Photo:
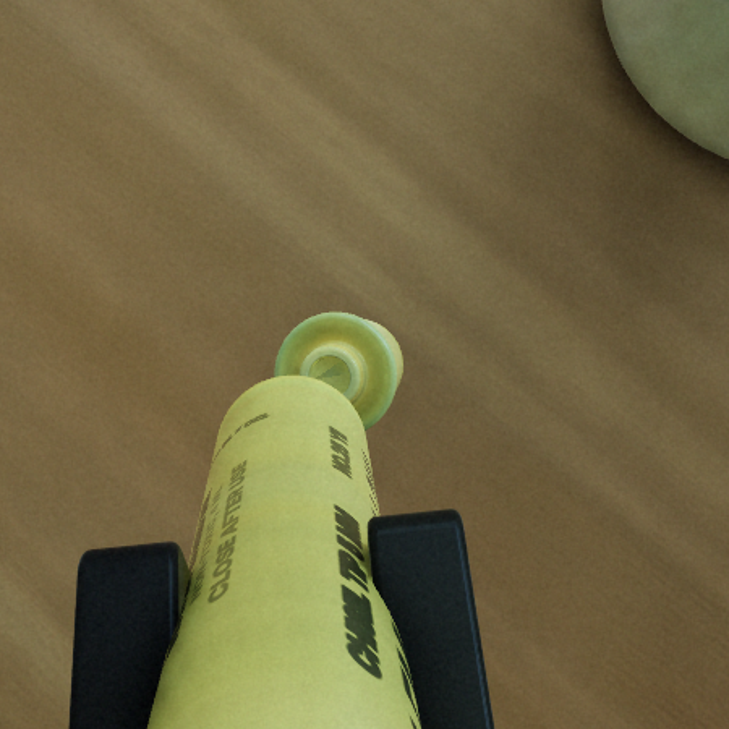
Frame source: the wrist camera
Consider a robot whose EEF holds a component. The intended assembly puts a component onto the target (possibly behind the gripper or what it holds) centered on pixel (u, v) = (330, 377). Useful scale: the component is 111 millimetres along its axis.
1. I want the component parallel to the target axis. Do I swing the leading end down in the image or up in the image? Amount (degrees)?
Down, 7 degrees
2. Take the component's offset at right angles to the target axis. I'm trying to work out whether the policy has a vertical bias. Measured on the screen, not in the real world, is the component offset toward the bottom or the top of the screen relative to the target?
Bottom
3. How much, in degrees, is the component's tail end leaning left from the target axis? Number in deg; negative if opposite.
-11
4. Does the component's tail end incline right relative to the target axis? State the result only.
Yes
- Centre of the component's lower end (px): [291, 447]
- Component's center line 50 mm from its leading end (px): [288, 601]
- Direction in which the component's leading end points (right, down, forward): [-0.05, 0.00, 1.00]
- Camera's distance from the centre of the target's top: 18.0 cm
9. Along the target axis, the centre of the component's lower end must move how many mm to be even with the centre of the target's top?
Can't tell exactly from nearly end-on: about 21 to 40 mm. A look from the side would settle it.
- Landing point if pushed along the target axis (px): [330, 421]
